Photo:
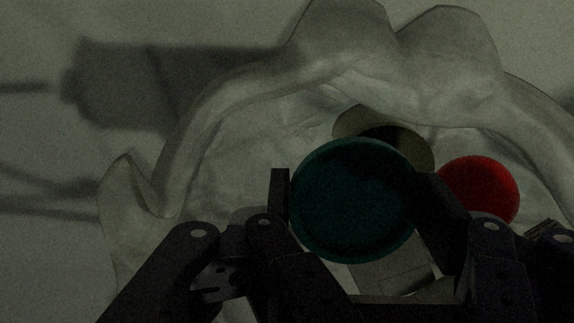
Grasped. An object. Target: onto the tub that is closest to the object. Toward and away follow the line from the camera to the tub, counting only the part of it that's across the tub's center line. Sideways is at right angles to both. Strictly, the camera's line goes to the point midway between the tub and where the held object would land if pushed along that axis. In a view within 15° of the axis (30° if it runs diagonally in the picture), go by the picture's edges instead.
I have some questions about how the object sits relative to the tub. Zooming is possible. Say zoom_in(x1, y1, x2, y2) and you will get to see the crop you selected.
zoom_in(200, 13, 510, 323)
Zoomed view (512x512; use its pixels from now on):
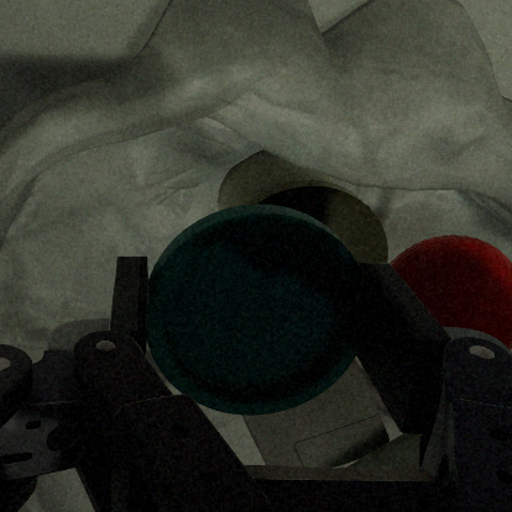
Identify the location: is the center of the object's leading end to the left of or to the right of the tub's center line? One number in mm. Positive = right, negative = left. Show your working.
Leading end at x=252, y=306, tub at x=304, y=264
Gap along the axis ≈ 30.9 mm
Pushed straight on, it lands at x=234, y=250
Its miss has a component of 59.2 px left
Scale that way ≈ 3.69 px/mm
Offset = 59.2 / 3.69 = 16.0 mm
Final answer: -16.0
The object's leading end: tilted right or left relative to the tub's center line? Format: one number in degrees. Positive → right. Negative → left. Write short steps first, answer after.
Leading end at x=252, y=306
10 mm back along its center line: x=259, y=326
If it were straight, that would be at x=259, y=329
The difference has a component of 1.2 px right
At about 4.57 px/mm, that's 1.2 / 4.57 = 0.3 mm
Its tail end leans asin(0.3 / 10) = 2° that way, so its leading end points left
Final answer: -2
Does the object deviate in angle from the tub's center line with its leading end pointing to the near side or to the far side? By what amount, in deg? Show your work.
If it were straight, the object would be seen about 31° from end-on
It's seen about 27° from end-on
Its tail end leans 31 - 27 = 4° to the near side, so its leading end points to the far side
Final answer: 4° to the far side
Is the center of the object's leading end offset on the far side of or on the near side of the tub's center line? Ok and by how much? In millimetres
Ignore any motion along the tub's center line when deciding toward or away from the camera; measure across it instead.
12.0 mm to the near side
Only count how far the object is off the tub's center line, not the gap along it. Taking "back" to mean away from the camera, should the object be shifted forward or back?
back
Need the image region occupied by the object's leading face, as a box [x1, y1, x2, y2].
[144, 203, 360, 399]
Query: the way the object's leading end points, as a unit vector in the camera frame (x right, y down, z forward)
[-0.01, -0.35, 0.94]
